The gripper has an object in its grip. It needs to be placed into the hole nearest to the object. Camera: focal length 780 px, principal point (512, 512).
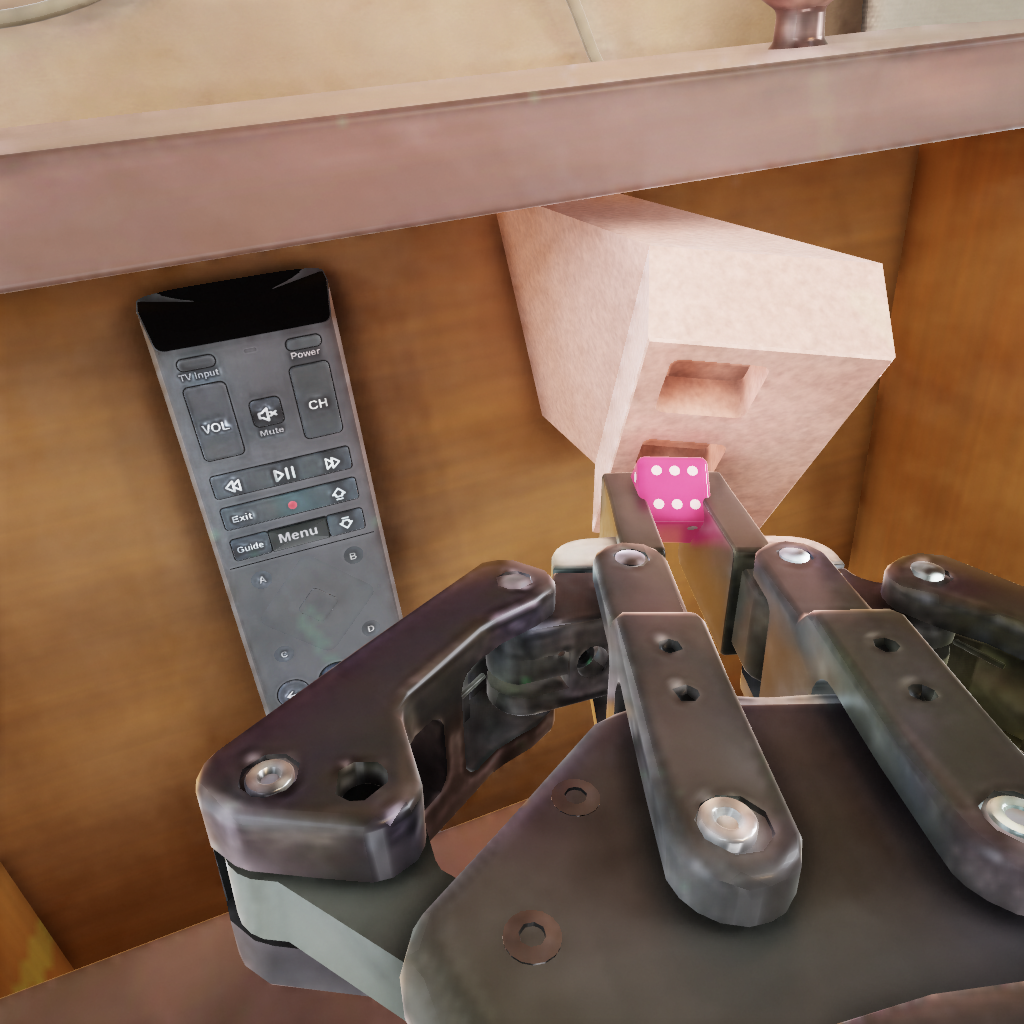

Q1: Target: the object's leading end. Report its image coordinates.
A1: (665, 468)
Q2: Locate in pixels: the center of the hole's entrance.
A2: (677, 461)
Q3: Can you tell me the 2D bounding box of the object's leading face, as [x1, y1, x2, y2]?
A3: [625, 453, 708, 482]
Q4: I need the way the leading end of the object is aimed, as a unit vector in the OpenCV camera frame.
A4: [0.00, -0.94, 0.35]
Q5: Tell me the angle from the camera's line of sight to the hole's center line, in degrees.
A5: 62
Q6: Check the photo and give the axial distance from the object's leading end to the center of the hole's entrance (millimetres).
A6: 5.8
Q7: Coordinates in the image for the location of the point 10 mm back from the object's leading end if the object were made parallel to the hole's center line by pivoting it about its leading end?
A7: (665, 512)
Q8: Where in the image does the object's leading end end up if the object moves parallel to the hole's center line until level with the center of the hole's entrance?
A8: (665, 443)
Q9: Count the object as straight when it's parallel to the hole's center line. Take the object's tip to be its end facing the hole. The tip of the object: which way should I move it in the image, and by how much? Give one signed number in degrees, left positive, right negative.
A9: -4°
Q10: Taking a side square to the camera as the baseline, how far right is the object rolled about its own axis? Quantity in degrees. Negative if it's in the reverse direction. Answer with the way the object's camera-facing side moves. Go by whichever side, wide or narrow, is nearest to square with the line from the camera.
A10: 14
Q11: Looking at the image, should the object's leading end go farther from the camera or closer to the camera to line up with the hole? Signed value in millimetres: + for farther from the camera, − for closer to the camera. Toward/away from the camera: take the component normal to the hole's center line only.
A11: 7.9
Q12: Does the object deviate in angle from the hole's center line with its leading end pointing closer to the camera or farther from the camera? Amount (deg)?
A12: 4° closer
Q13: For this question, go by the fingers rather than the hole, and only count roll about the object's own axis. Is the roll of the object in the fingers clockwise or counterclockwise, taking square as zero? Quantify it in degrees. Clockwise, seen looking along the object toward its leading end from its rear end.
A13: 2° clockwise
